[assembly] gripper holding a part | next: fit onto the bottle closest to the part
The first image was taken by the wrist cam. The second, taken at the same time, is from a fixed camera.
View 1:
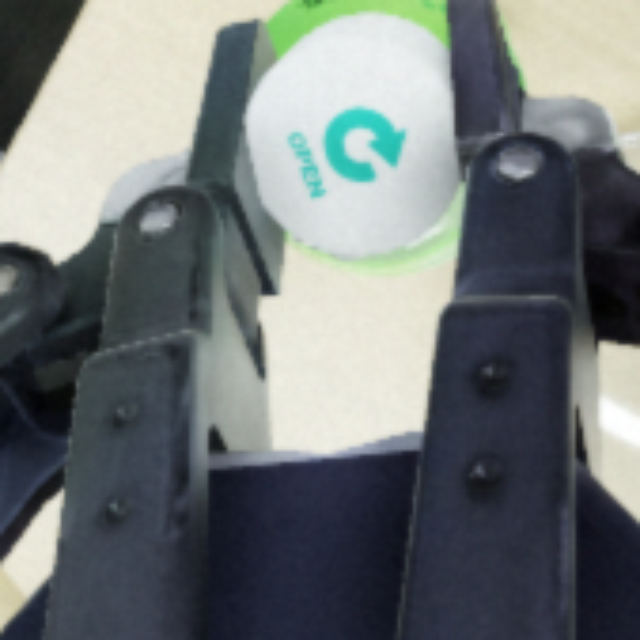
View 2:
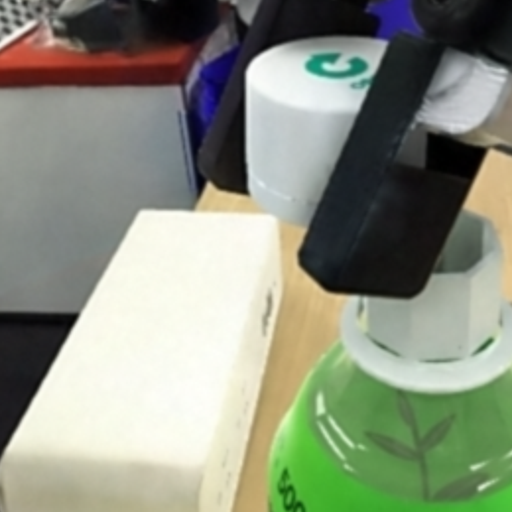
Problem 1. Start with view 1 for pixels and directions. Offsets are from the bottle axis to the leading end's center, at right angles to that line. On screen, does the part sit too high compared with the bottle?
Yes

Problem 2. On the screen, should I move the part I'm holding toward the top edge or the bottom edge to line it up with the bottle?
bottom

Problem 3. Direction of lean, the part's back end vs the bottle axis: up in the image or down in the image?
Down

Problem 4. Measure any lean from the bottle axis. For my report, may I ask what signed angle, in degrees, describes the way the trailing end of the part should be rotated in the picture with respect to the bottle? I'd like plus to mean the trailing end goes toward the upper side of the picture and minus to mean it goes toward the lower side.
+3°

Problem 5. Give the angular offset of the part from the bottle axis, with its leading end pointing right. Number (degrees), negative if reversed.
1

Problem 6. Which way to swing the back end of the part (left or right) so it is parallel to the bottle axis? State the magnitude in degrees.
1° right
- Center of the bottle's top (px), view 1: (346, 188)
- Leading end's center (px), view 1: (371, 112)
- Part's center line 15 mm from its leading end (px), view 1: (358, 136)
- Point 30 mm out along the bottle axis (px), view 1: (319, 241)
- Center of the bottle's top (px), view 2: (430, 237)
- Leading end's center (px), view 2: (338, 183)
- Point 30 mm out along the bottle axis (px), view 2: (432, 76)
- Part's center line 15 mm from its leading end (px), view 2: (340, 100)
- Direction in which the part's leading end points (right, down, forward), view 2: [0.00, 0.90, 0.45]
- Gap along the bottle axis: 12.1 mm
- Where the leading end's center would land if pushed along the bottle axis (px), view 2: (341, 243)
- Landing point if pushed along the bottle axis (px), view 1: (378, 99)

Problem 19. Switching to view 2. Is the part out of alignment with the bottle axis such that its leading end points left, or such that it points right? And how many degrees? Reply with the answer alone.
3° left

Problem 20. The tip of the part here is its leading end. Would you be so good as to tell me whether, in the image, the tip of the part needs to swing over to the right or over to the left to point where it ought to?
It needs to swing 3° over to the right.
